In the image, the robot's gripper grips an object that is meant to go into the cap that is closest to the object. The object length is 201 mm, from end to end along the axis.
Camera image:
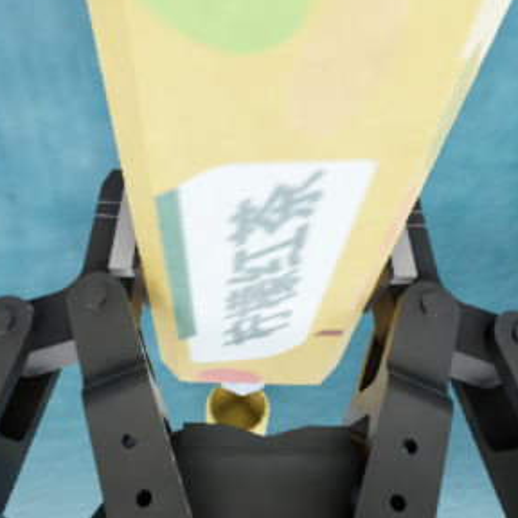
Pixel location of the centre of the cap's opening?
(237, 405)
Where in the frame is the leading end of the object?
(242, 368)
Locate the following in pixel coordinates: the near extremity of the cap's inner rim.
(235, 431)
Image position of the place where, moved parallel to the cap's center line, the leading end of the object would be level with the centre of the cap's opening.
(239, 398)
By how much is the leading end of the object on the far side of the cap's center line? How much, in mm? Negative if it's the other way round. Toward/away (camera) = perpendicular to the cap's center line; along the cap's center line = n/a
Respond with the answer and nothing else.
3.3
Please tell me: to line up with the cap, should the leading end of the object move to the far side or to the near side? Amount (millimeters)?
3.3 mm to the near side
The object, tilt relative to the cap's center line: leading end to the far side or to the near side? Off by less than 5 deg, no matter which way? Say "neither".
Far side
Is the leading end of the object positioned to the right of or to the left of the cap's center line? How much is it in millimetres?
0.7 mm right
